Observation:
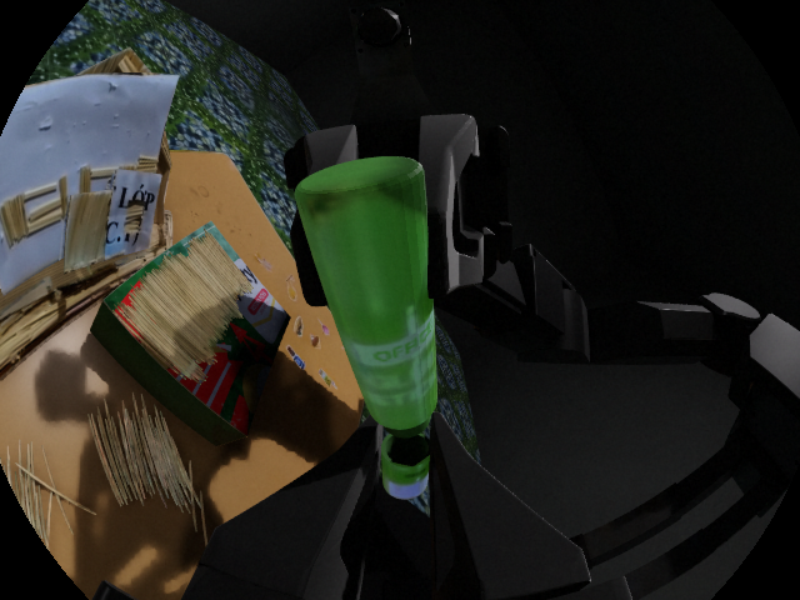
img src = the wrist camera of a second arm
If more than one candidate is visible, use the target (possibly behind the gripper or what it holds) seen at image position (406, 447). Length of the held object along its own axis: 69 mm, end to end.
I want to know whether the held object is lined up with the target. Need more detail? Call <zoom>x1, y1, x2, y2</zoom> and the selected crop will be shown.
<zoom>210, 220, 550, 560</zoom>
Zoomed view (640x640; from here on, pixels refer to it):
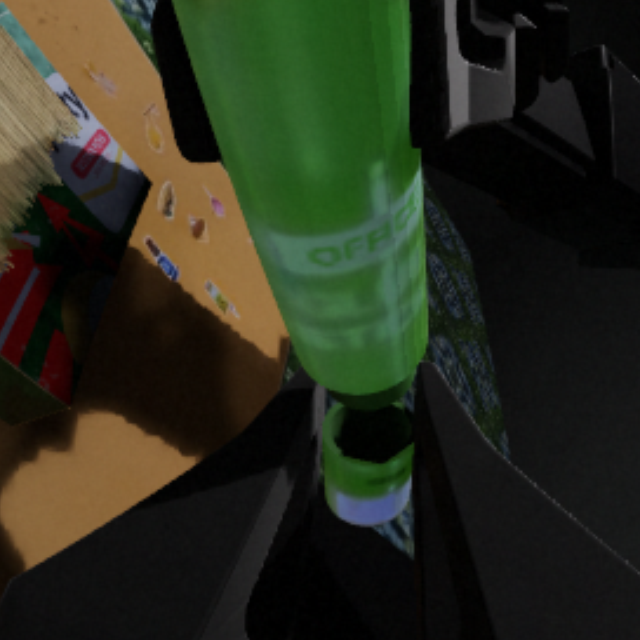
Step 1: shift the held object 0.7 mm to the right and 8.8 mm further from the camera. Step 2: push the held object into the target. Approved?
No. Tilt the held object's tail end 6° to the right and 18° further from the camera, pivoting on its leading end. Then make that move, and guide it straight in.
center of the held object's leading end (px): [368, 368]
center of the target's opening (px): [370, 428]
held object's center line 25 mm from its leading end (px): [348, 273]
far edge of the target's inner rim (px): [371, 398]
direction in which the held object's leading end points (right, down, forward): [0.11, 0.76, 0.64]
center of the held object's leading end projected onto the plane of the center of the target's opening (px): [365, 463]
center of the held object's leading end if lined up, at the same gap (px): [374, 332]
